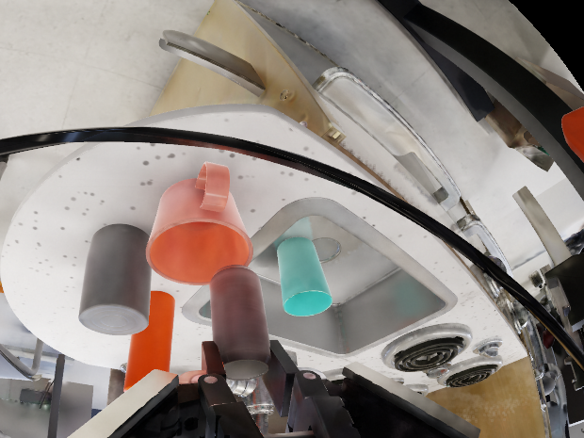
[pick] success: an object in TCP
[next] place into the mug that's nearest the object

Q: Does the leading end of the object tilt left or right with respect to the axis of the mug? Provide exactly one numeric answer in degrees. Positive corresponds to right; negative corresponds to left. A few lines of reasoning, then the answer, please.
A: Leading end at [234, 279]
50 mm back along its center line: [242, 362]
If it were straight, that would be at [240, 366]
The difference has a component of 1.8 px right
At about 2.11 px/mm, that's 1.8 / 2.11 = 0.9 mm
Its tail end leans asin(0.9 / 50) = 1° that way, so its leading end points left
=> -1
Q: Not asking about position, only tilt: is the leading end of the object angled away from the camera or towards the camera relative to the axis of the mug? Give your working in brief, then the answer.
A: If it were straight, the object would be seen about 56° from end-on
It's seen about 50° from end-on
Its tail end leans 56 - 50 = 6° towards the camera, so its leading end points away from the camera
=> Away
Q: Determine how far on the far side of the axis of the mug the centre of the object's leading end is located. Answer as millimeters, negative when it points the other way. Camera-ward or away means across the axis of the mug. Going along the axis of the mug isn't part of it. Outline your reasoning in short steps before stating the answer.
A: Leading end at [234, 279], mug at [199, 256]
Gap along the axis ≈ 11.1 mm
Pushed straight in, it lands at [232, 262]
Its miss has a component of 8.2 px away from the camera
Scale that way ≈ 1.11 px/mm
Offset = 8.2 / 1.11 = 7.4 mm
=> 7.4
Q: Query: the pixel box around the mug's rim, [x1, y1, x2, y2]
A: [150, 222, 248, 283]
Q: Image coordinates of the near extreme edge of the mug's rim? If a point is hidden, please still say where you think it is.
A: [194, 222]
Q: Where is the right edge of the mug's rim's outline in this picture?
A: [249, 253]
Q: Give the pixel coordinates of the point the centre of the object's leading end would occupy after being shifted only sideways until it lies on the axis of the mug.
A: [200, 272]
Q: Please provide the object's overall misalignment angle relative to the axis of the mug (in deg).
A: 5
